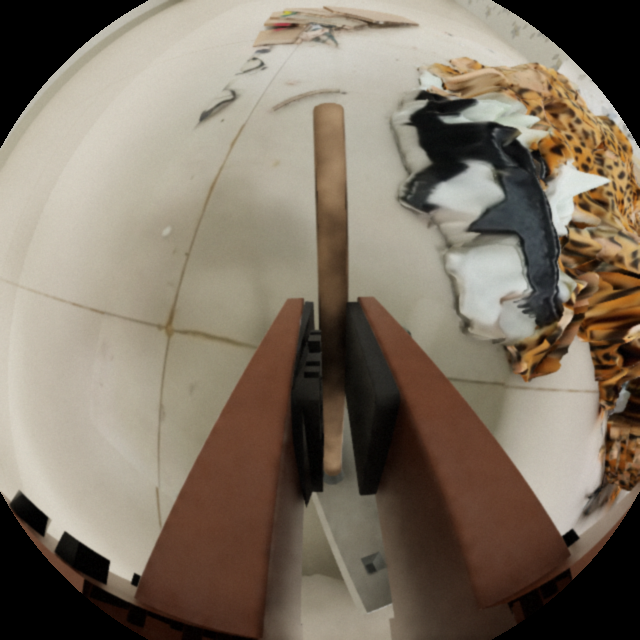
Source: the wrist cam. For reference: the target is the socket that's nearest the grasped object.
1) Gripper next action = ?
Move the grasped object 3 mm to the near side. Then slide it straight in.
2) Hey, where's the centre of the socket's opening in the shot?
(332, 475)
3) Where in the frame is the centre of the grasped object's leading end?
(332, 468)
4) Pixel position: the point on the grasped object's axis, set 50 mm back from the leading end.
(332, 360)
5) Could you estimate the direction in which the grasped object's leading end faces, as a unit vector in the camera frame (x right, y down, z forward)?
[0.03, 0.93, 0.36]
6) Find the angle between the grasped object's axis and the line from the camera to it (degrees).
35 degrees
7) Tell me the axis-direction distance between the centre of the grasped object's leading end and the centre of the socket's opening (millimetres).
1 mm
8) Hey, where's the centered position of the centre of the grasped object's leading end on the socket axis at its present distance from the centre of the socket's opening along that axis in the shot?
(332, 473)
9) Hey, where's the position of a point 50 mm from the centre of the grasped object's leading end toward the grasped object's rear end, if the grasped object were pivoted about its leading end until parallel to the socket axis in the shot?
(329, 362)
